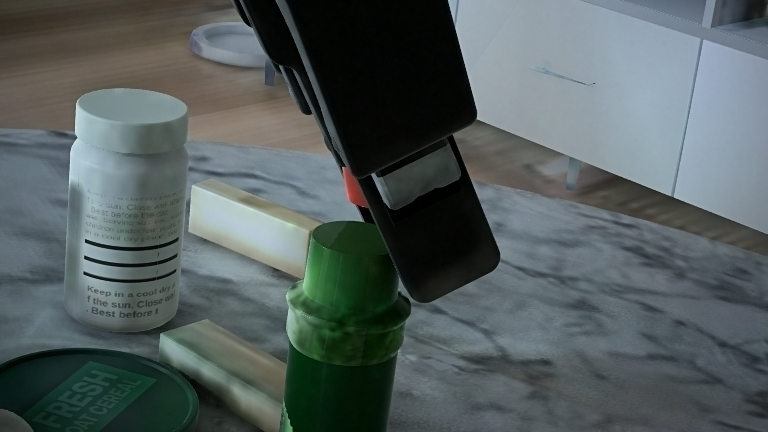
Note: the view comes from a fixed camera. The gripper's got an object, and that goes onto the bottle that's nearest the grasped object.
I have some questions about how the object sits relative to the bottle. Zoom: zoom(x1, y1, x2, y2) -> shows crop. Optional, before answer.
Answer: zoom(240, 50, 520, 330)
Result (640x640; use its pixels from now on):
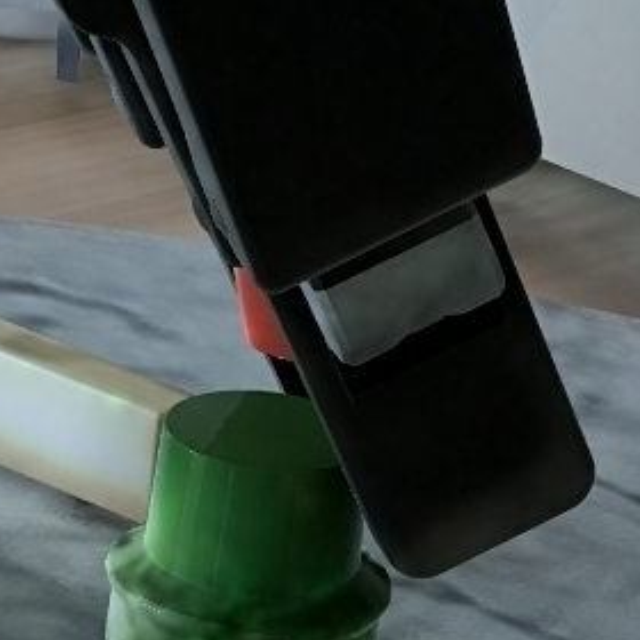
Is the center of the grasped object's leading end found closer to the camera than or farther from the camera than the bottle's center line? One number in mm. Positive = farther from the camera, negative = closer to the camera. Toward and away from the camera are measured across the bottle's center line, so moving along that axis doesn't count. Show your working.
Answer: Leading end at (363, 316), bottle at (268, 428)
Gap along the axis ≈ 11.2 mm
Pushed straight on, it lands at (350, 423)
Its miss has a component of 15.2 px farther from the camera
Scale that way ≈ 3.86 px/mm
Offset = 15.2 / 3.86 = 3.9 mm
Final answer: 3.9
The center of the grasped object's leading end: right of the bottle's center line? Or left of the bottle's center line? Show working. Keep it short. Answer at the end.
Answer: Leading end at (363, 316), bottle at (268, 428)
Gap along the axis ≈ 11.2 mm
Pushed straight on, it lands at (350, 423)
Its miss has a component of 80.9 px right
Scale that way ≈ 10.26 px/mm
Offset = 80.9 / 10.26 = 7.9 mm
Final answer: Right
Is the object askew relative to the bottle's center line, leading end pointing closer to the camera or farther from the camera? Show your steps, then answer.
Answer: If it were straight, the object would be seen about 70° from end-on
It's seen about 68° from end-on
Its rear end leans 70 - 68 = 2° closer to the camera, so its leading end points farther from the camera
Final answer: Farther
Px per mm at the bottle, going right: 10.3
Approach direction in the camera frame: [-0.11, 0.92, 0.36]
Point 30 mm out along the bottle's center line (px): (302, 135)
